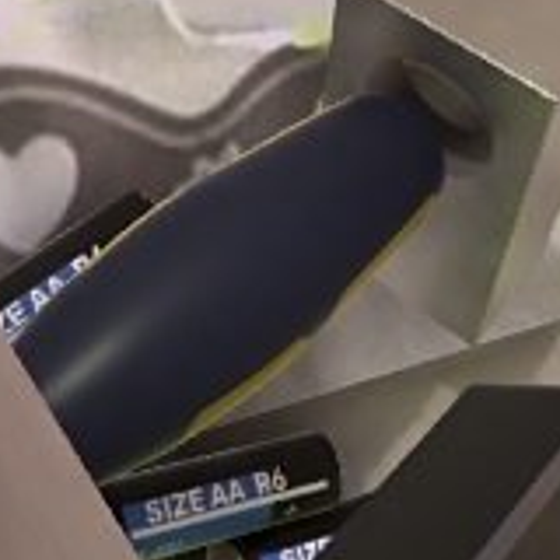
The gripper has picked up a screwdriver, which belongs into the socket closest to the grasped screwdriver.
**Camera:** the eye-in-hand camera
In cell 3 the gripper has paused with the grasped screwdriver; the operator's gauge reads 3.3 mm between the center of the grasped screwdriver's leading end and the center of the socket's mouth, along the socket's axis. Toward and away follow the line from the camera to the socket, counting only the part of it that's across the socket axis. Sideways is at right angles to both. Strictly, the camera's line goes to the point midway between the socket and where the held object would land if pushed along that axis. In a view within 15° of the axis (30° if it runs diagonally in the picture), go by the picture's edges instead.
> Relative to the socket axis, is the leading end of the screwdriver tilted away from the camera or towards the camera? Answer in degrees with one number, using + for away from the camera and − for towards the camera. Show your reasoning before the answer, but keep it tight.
If it were straight, the screwdriver would be seen about 57° from end-on
It's seen about 56° from end-on
Its back end leans 57 - 56 = 1° towards the camera, so its leading end points away from the camera
Answer: 1
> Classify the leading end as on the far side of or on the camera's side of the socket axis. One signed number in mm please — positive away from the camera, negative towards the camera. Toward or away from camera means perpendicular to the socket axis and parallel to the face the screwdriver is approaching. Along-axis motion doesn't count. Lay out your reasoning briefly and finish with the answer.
Leading end at [404, 140], socket at [427, 118]
Gap along the axis ≈ 3.3 mm
Pushed straight in, it lands at [415, 128]
Its miss has a component of 15.3 px away from the camera
Scale that way ≈ 3.37 px/mm
Offset = 15.3 / 3.37 = 4.5 mm
Answer: 4.5
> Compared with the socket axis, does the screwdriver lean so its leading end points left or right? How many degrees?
9° right
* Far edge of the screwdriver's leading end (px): [382, 165]
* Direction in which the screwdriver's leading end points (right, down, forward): [0.70, -0.43, 0.57]
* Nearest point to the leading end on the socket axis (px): [416, 131]
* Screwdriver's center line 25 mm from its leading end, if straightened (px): [314, 243]
